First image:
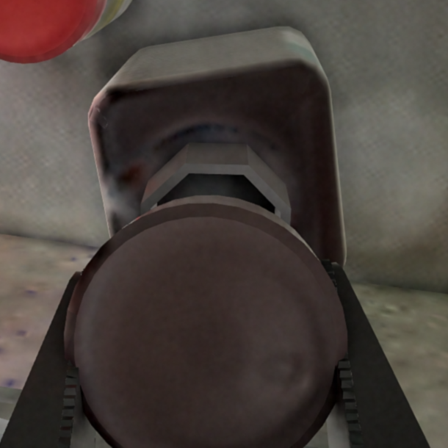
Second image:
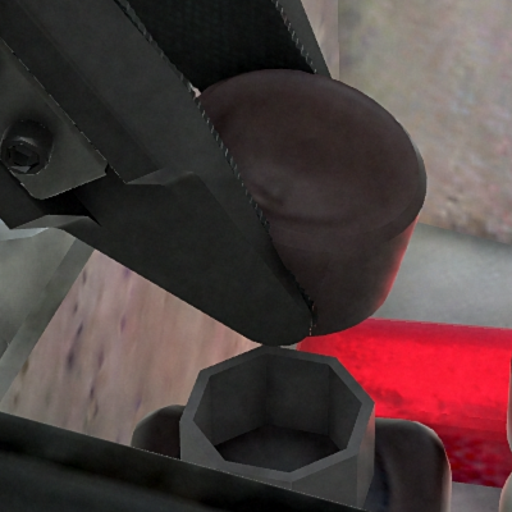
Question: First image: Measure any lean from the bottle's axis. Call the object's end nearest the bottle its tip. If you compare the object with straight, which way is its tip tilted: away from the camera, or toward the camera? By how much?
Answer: Away from the camera, 15 degrees
